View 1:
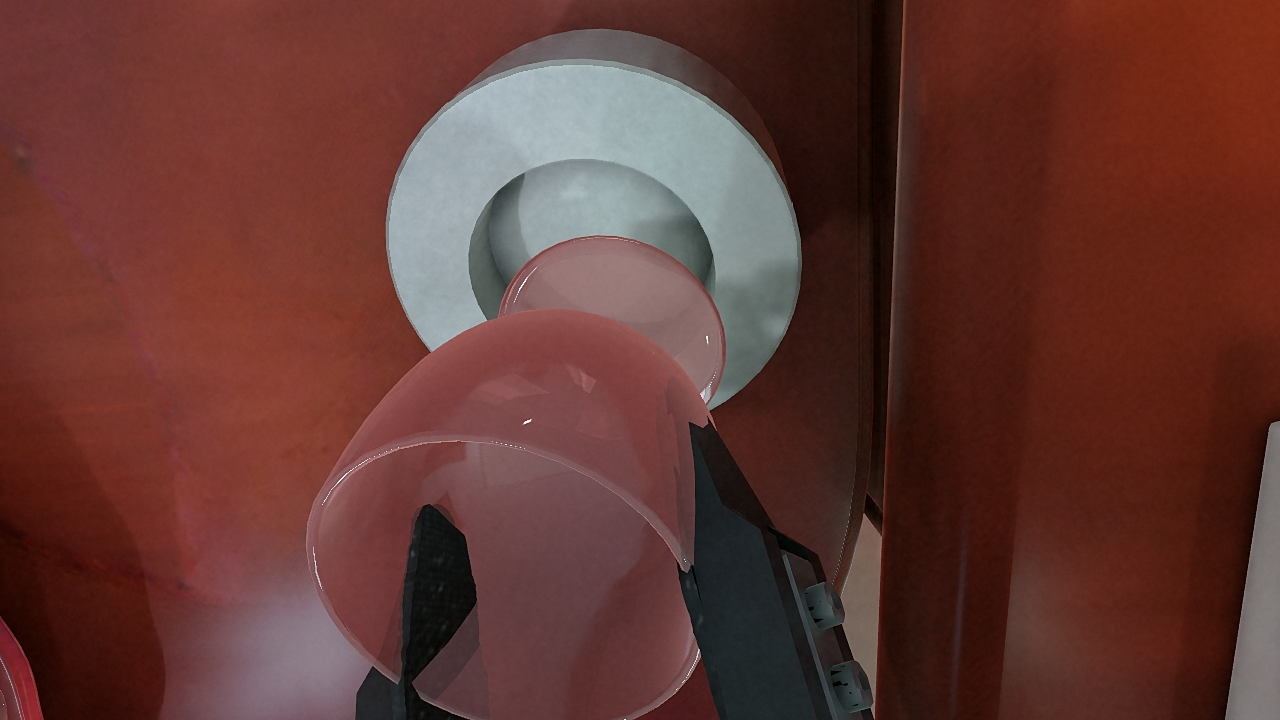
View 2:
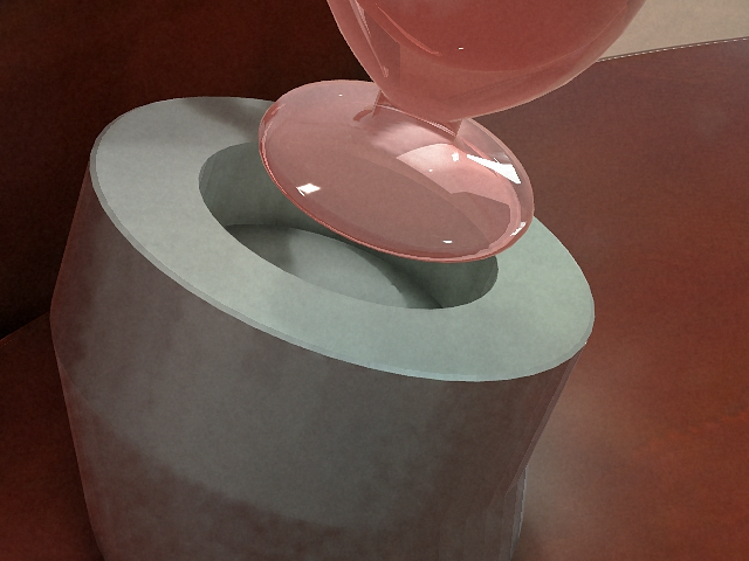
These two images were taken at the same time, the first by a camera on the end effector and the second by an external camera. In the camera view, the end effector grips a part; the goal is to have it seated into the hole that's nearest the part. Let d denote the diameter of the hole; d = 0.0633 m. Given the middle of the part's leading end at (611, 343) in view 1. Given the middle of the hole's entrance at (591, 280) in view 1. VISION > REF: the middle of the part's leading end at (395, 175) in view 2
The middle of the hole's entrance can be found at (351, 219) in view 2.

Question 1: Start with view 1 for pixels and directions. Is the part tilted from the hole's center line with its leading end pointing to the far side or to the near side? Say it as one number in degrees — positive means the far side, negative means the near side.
6

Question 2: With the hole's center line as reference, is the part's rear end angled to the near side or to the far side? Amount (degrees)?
Near side, 6 degrees

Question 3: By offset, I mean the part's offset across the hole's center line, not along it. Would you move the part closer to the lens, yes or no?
Yes

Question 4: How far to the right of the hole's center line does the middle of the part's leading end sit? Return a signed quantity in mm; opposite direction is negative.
8.6

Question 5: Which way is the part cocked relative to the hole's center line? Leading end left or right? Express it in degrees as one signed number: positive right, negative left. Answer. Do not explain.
6
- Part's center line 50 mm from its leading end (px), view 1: (563, 455)
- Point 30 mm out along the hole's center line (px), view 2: (400, 86)
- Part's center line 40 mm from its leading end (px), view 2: (455, 9)
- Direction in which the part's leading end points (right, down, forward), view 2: [-0.28, 0.76, 0.59]
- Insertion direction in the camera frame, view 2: [-0.32, 0.83, 0.46]
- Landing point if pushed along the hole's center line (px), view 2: (386, 199)
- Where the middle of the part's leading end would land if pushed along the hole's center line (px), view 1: (613, 331)
